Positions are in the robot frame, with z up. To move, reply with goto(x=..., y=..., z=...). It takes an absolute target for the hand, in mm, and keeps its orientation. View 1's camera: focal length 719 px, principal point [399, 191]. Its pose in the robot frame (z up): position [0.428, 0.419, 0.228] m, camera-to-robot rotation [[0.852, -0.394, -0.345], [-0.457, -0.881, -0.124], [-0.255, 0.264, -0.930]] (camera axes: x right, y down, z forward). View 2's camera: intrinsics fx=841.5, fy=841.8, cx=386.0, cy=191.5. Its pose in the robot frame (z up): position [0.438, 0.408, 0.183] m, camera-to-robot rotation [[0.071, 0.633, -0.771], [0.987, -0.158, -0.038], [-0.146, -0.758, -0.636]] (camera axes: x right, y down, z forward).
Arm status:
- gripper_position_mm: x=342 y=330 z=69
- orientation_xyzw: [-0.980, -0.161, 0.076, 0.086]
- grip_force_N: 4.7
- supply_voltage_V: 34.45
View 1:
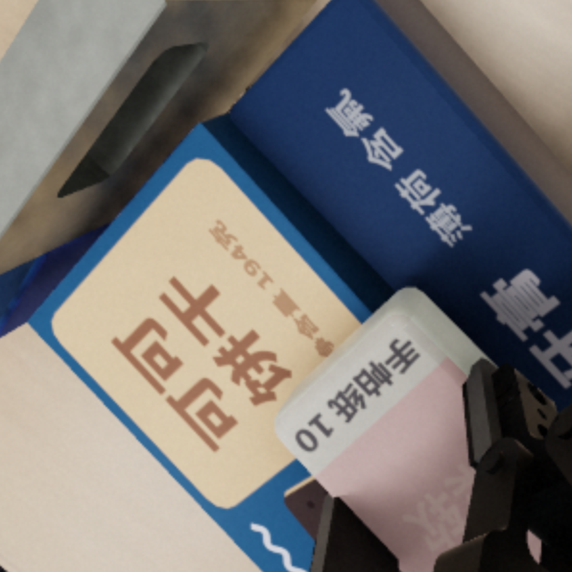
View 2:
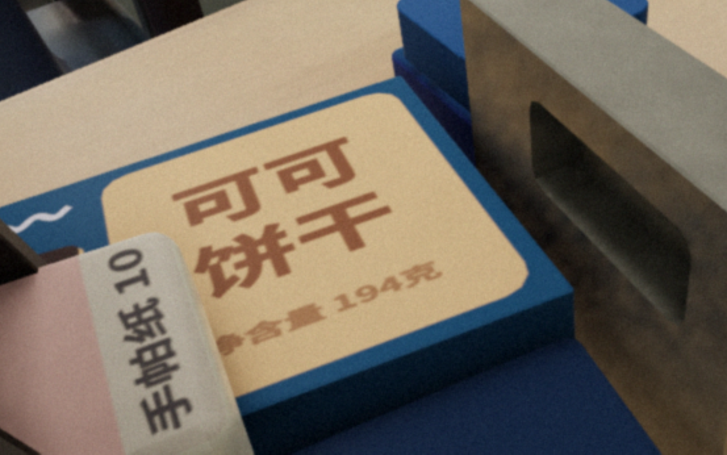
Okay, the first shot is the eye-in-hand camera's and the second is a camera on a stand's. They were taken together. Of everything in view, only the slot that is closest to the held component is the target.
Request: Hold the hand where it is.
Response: goto(x=342, y=330, z=69)
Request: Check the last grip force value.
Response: 4.7 N
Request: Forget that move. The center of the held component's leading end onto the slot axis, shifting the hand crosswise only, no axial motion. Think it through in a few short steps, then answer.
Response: Now at x=342 y=330 z=69
Move by x=8 y=3 z=4
x: 342 + 8 = 350
y: 330 + 3 = 333
z: 69 + 4 = 73
So: goto(x=350, y=333, z=73)
